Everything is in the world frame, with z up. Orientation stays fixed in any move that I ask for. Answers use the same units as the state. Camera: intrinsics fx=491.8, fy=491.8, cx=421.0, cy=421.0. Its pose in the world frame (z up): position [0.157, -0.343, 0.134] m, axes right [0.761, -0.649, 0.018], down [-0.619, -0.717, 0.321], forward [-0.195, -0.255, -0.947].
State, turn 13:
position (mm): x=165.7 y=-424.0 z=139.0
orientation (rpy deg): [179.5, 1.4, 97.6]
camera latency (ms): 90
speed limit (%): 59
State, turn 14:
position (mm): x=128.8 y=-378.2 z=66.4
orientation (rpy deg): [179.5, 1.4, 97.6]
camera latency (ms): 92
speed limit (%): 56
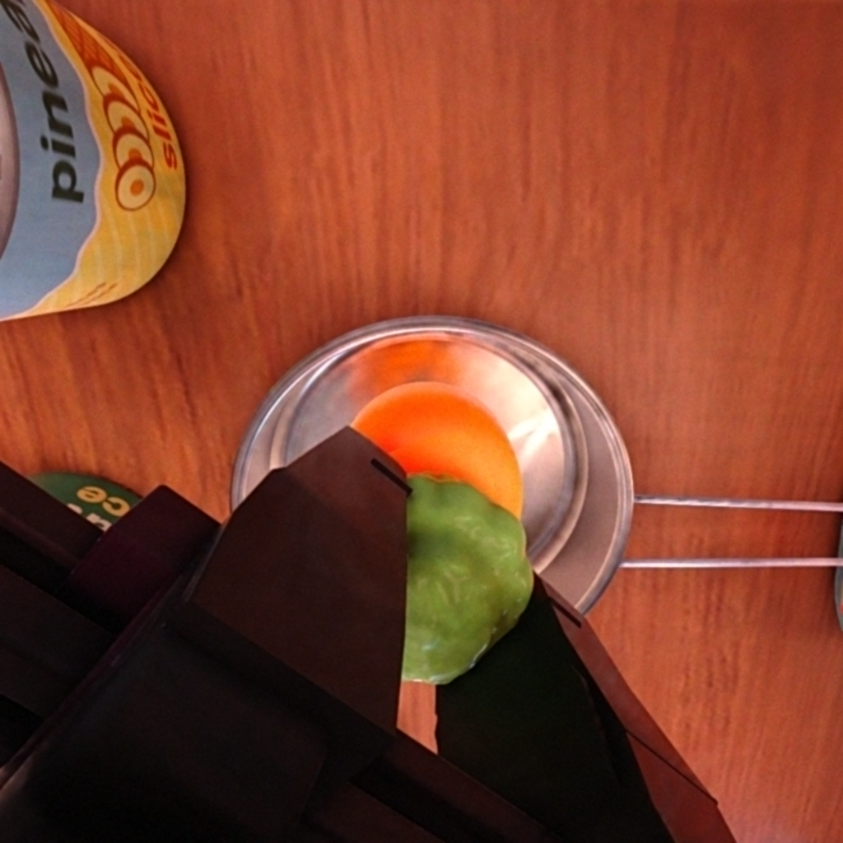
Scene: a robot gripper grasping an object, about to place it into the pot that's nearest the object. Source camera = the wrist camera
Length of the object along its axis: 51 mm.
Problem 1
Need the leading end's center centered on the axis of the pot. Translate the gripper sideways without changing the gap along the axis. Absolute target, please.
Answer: x=119.0 y=-392.6 z=66.4
